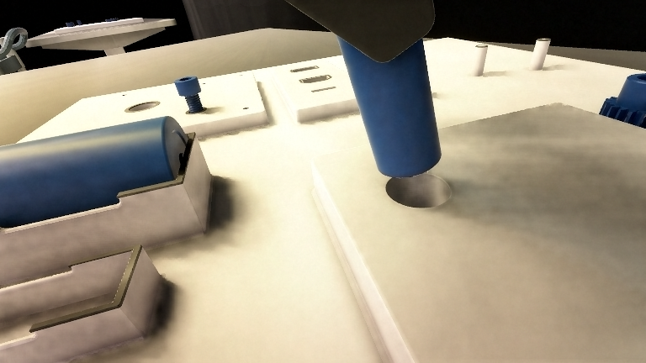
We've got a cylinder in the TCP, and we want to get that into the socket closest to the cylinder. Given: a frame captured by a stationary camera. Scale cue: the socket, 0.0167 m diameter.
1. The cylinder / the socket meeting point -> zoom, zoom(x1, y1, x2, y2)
zoom(330, 50, 550, 270)
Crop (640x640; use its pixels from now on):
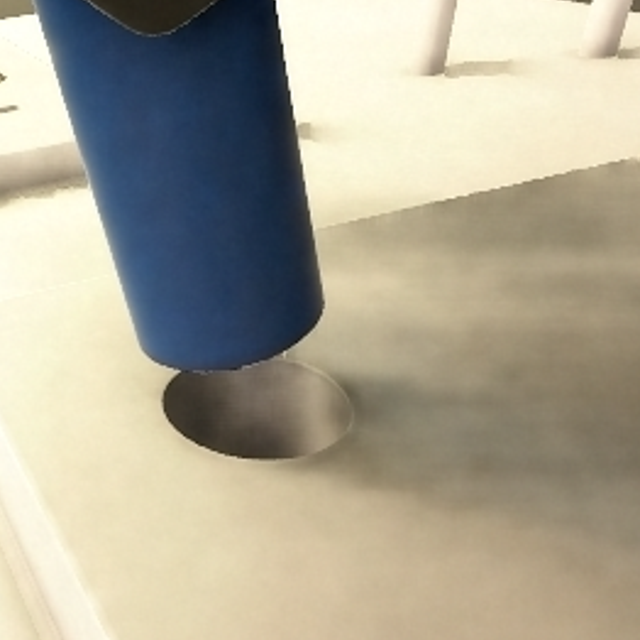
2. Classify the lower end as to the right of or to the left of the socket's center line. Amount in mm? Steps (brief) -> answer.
Lower end at (228, 320), socket at (254, 401)
Gap along the axis ≈ 9.0 mm
Pushed straight in, it lands at (222, 404)
Its miss has a component of 31.7 px left
Scale that way ≈ 11.07 px/mm
Offset = 31.7 / 11.07 = 2.9 mm
So: left, 2.9 mm
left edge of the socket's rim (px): (163, 394)
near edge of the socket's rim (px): (251, 458)
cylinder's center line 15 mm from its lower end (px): (191, 165)
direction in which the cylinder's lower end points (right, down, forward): [0.35, 0.78, 0.52]
